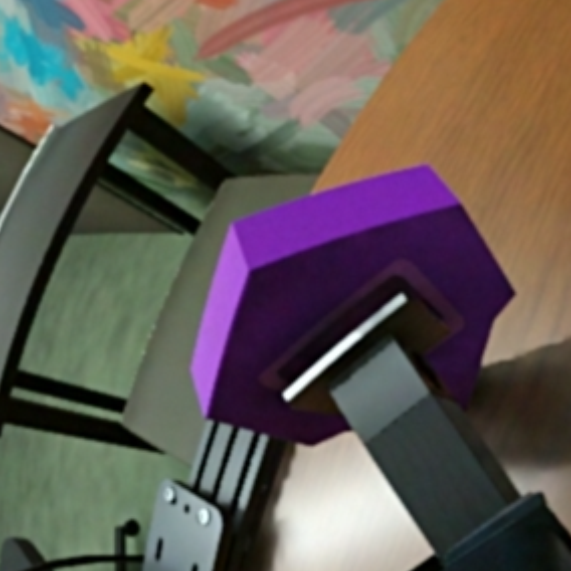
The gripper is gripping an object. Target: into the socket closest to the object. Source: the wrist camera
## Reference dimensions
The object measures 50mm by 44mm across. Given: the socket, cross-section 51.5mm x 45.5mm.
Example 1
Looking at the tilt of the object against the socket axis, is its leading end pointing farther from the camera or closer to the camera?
Closer
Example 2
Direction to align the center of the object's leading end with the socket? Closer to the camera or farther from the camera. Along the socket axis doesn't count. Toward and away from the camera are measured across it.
Farther
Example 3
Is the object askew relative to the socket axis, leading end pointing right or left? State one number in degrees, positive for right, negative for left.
-5
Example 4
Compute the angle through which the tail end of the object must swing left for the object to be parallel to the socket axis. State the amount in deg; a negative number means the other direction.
5
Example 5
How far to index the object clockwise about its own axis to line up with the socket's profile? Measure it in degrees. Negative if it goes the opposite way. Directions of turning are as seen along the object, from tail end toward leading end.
-1
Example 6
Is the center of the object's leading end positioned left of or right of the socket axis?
Left
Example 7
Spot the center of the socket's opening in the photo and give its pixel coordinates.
(368, 347)
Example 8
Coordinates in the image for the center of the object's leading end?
(367, 353)
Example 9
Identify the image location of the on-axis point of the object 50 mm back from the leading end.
(450, 477)
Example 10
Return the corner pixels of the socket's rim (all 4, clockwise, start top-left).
(272, 375), (397, 271), (453, 327), (348, 407)
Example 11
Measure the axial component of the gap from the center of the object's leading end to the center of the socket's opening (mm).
4.3 mm
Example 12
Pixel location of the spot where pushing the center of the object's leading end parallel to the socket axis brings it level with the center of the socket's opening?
(362, 344)
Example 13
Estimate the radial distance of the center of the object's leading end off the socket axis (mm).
4.0 mm
